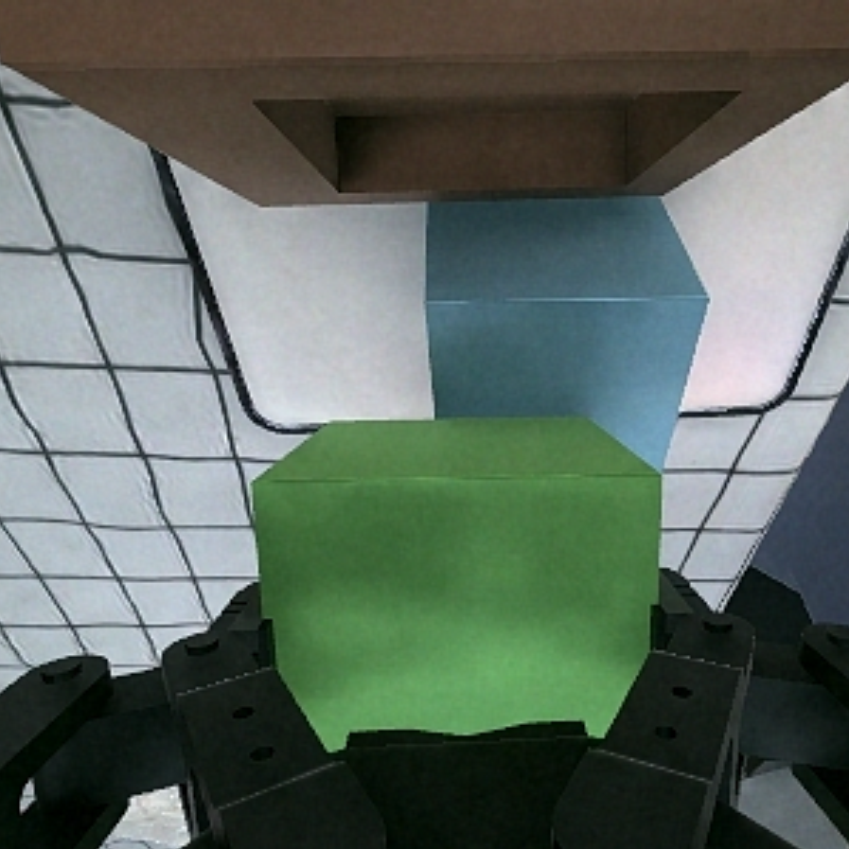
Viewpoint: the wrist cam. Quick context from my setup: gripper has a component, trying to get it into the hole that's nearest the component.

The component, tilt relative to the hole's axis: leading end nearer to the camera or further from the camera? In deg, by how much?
0 degrees

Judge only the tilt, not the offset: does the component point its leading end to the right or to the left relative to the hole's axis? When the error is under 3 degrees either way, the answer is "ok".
ok

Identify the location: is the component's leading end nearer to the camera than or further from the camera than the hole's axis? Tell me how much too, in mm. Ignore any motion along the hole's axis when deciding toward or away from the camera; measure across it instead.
Can't tell exactly from this view: probably between 9.0 mm nearer and 1.0 mm further. A closer look or another angle would help.

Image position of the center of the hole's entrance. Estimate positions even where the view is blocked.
x=490, y=155

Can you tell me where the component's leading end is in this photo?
x=460, y=438

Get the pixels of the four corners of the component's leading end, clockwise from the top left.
x=247, y=481, x=328, y=419, x=587, y=413, x=664, y=468

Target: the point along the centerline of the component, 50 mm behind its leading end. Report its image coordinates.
x=466, y=644

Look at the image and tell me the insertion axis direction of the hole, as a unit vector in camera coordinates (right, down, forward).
[-0.04, -0.98, -0.20]

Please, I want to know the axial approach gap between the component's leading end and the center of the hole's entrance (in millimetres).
59.4 mm

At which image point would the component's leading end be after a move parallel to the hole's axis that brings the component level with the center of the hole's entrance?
x=446, y=155

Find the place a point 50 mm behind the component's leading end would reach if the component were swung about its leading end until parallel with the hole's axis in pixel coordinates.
x=470, y=644

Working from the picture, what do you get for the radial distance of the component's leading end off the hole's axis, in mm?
9.3 mm
